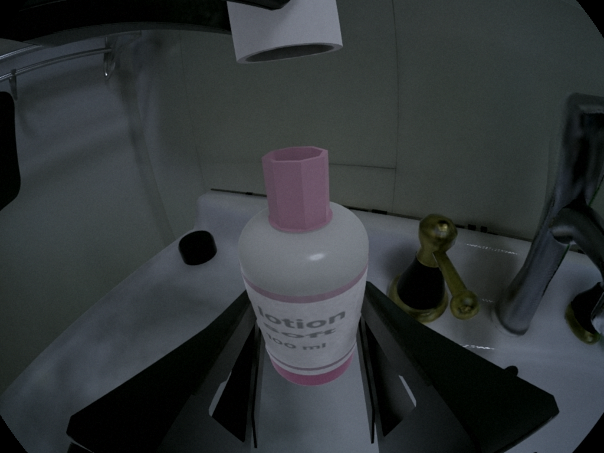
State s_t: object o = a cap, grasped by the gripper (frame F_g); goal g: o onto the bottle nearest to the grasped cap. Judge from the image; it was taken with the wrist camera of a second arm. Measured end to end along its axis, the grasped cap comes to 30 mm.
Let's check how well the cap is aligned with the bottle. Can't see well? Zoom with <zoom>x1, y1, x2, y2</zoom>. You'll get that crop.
<zoom>150, 0, 430, 280</zoom>
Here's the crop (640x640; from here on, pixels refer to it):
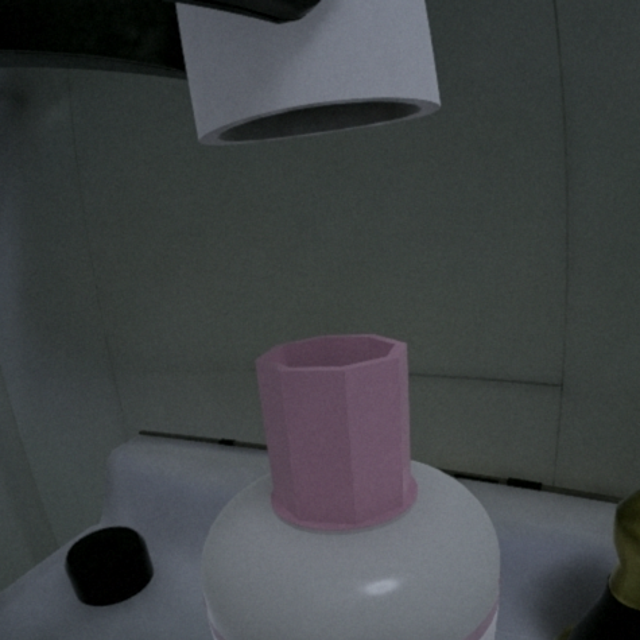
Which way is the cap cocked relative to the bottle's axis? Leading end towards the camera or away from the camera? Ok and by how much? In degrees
Away, 2°
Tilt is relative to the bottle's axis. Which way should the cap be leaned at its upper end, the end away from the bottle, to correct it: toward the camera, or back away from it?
Back away from it
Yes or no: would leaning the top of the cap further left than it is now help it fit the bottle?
no
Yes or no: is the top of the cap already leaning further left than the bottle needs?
yes
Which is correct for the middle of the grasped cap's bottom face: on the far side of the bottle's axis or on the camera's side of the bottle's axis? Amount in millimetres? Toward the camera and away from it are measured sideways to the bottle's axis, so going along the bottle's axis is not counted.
Camera's side, 9 mm
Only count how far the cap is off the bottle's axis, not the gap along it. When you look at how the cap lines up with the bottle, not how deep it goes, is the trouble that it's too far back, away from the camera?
No
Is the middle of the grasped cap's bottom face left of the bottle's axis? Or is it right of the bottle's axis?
Right
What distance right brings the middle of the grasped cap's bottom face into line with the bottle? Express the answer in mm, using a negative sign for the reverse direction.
-1
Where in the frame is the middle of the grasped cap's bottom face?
(319, 121)
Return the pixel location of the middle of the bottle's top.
(330, 350)
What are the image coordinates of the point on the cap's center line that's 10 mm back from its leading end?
(305, 31)
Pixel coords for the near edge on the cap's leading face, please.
(319, 102)
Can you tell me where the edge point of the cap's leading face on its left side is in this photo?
(201, 143)
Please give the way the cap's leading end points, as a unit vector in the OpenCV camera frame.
[0.14, 0.83, 0.54]
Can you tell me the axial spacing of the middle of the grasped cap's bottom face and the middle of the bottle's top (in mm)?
26 mm
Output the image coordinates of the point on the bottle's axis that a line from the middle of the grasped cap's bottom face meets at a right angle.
(311, 134)
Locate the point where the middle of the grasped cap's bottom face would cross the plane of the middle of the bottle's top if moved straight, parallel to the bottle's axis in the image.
(340, 367)
